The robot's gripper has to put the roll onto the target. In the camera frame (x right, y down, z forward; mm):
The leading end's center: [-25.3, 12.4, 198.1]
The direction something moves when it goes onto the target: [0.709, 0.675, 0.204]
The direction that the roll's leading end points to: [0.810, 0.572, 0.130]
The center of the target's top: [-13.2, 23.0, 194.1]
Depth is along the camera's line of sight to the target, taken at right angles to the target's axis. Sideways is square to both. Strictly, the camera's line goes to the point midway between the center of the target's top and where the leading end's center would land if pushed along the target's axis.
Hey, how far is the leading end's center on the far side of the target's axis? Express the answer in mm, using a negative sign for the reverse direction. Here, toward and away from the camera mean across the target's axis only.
7.2
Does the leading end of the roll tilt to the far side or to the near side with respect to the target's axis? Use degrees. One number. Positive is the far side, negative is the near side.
-5.3
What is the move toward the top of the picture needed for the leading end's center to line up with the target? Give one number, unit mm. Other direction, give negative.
-0.3
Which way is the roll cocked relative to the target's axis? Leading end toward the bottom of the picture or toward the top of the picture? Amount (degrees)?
7.7 degrees up
